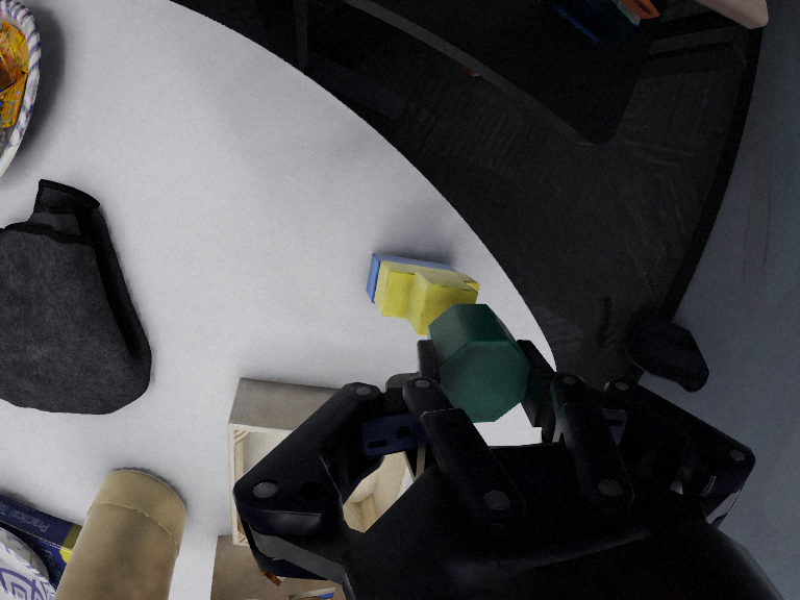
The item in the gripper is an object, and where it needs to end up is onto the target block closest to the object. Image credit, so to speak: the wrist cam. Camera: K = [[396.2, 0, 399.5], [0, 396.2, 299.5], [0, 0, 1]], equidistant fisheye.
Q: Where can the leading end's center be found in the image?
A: (465, 340)
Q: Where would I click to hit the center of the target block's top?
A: (448, 313)
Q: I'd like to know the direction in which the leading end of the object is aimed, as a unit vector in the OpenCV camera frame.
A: [-0.02, -0.33, 0.94]
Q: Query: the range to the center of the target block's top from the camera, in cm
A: 21.7 cm
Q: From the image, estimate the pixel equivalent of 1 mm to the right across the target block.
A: 1.7
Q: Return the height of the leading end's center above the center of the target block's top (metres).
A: 0.0325
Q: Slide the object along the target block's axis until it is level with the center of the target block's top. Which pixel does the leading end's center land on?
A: (443, 316)
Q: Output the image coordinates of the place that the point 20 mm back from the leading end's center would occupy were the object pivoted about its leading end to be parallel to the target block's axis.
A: (482, 358)
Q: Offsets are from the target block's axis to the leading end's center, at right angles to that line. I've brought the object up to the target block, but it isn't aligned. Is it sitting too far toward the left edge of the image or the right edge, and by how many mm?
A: The left edge, 2.5 mm
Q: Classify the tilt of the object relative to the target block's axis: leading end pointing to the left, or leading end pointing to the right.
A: right
